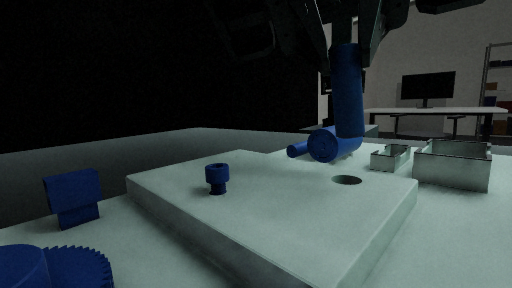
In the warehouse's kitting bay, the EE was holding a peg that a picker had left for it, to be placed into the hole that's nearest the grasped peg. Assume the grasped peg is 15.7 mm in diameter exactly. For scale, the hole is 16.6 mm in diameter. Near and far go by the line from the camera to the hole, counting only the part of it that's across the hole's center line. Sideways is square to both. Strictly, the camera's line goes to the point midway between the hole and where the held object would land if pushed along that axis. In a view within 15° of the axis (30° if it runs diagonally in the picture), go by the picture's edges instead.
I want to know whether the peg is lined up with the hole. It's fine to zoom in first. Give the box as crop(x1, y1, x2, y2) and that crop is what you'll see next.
crop(250, 30, 440, 220)
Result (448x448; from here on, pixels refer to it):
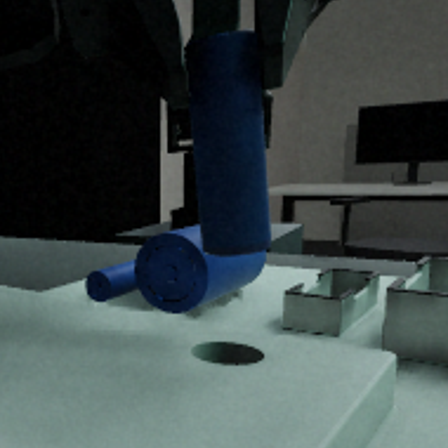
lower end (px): (236, 249)
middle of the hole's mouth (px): (226, 352)
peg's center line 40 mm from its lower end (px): (222, 79)
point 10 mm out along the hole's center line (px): (227, 312)
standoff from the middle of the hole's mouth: 25 mm
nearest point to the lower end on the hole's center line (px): (229, 252)
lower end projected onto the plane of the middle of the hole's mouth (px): (233, 345)
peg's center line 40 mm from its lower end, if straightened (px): (242, 78)
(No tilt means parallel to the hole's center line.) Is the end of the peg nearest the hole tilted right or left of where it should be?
right
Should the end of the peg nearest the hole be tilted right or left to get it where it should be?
left
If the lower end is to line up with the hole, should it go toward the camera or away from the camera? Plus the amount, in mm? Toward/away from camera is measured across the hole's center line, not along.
toward, 6 mm
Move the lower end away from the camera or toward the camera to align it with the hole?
toward
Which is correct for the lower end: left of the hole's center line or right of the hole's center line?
right
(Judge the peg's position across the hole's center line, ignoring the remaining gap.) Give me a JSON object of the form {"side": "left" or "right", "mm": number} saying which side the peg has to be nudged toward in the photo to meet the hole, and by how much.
{"side": "left", "mm": 2}
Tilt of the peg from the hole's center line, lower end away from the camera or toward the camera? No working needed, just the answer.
away
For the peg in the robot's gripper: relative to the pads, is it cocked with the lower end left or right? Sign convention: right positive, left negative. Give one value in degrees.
-1
